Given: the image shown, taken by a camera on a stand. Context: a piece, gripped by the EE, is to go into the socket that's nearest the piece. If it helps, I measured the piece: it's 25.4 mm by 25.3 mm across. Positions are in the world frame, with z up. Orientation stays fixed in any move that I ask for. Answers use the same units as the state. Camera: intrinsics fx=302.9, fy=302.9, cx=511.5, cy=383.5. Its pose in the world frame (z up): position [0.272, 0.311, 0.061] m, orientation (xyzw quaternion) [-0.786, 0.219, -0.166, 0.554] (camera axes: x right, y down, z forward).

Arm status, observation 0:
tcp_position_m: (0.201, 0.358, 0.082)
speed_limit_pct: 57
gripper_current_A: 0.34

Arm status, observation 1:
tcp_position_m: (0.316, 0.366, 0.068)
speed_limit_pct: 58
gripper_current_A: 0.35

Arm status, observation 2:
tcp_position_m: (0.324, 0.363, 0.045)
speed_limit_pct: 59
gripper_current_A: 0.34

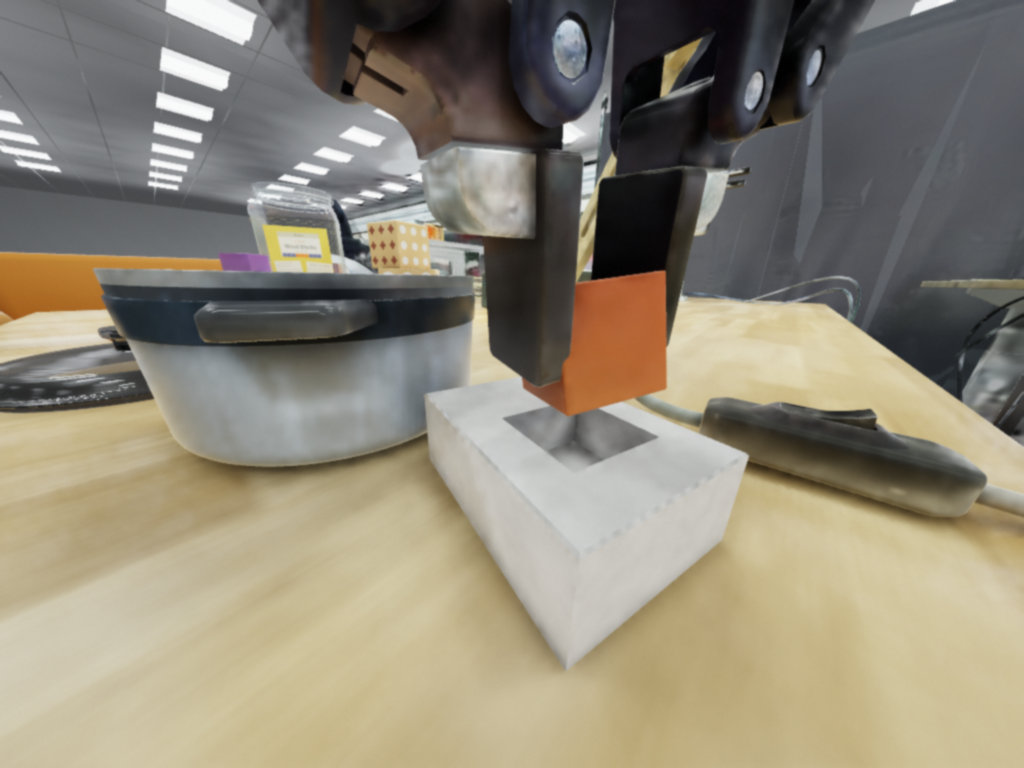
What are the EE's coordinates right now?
(0.324, 0.363, 0.045)
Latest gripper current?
0.34 A
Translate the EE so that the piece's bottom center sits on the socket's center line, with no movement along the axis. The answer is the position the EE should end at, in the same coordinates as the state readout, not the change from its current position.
(0.322, 0.363, 0.045)
